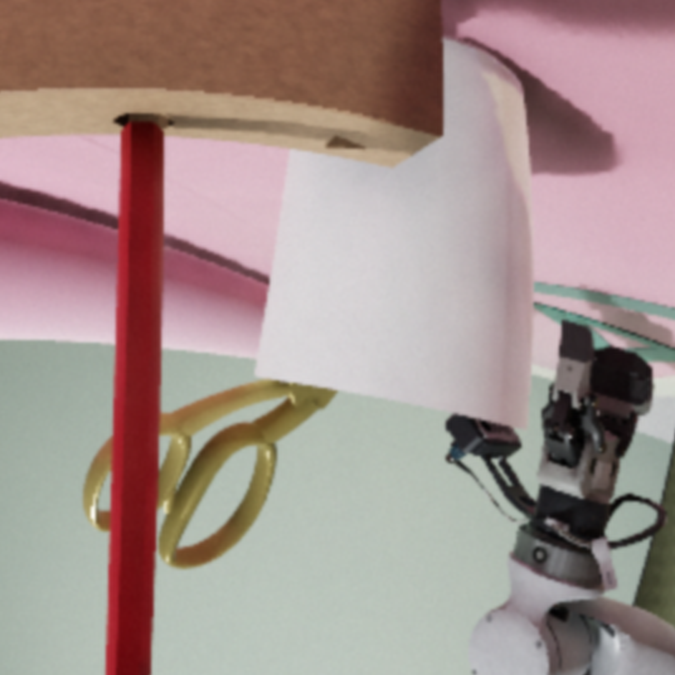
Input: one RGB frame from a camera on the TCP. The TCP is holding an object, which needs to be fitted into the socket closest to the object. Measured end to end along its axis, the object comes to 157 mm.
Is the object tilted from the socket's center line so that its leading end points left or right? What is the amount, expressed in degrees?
0 degrees
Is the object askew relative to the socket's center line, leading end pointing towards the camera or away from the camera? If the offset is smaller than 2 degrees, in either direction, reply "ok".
away
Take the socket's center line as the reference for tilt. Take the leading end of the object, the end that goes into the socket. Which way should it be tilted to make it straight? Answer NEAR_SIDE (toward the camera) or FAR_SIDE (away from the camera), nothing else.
NEAR_SIDE
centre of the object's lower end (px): (142, 131)
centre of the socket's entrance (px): (143, 121)
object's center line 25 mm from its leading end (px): (141, 226)
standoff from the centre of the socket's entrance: 2.9 mm
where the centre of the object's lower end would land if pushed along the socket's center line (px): (142, 119)
